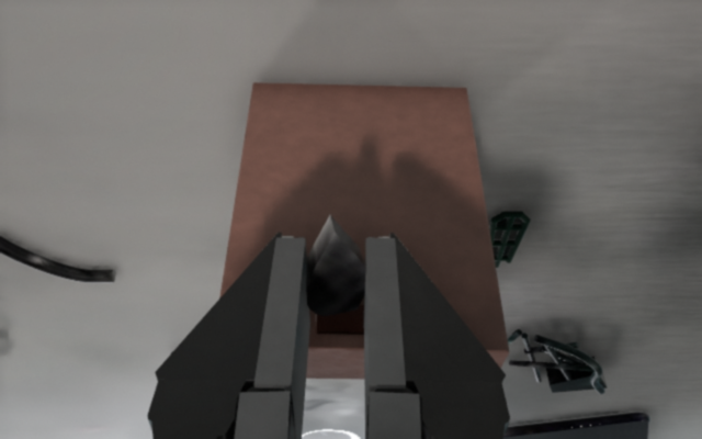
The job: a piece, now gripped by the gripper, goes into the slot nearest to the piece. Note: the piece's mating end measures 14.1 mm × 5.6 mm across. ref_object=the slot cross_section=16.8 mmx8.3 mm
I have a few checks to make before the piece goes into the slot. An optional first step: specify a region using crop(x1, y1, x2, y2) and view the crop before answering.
crop(180, 200, 410, 430)
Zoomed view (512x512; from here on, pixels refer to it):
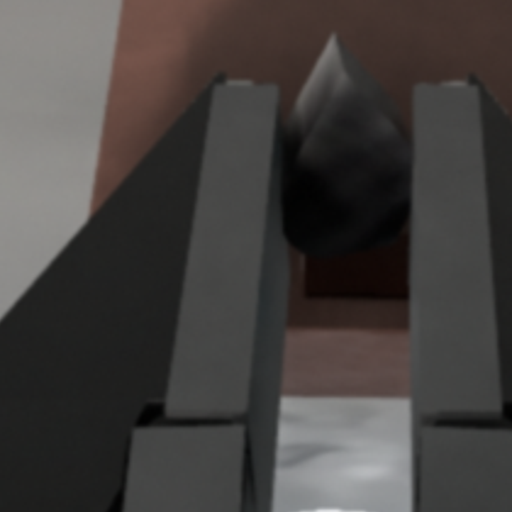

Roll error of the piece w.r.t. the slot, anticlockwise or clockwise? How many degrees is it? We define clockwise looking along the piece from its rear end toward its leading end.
anticlockwise, 11°

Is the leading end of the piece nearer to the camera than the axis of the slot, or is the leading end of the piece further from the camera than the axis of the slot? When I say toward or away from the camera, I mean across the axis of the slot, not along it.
nearer

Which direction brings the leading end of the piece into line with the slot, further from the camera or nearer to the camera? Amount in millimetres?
further, 3.1 mm

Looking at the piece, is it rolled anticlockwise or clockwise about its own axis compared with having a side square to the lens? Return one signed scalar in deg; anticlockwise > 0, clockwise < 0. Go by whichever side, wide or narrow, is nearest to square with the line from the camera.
10

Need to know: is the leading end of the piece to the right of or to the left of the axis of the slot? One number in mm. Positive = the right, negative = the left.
-3.6

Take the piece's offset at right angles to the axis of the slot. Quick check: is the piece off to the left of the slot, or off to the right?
It's off to the left.

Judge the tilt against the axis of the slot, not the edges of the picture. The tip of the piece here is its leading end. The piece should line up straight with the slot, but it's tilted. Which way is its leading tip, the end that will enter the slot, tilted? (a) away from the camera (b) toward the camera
b

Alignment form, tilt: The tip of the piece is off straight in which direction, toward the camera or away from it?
The tip is off straight by 12° toward the camera.

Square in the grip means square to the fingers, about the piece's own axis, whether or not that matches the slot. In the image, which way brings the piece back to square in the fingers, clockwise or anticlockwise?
clockwise

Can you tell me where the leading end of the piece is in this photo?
(343, 235)

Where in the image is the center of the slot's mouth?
(376, 265)

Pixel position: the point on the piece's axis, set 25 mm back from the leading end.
(347, 52)

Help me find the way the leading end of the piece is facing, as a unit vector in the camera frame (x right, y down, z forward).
[-0.03, 0.76, 0.65]

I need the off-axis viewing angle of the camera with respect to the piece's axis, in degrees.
41°

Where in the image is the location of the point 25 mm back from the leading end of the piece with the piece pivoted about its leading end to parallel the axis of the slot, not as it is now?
(344, 97)

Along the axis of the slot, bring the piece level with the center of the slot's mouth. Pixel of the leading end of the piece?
(343, 289)
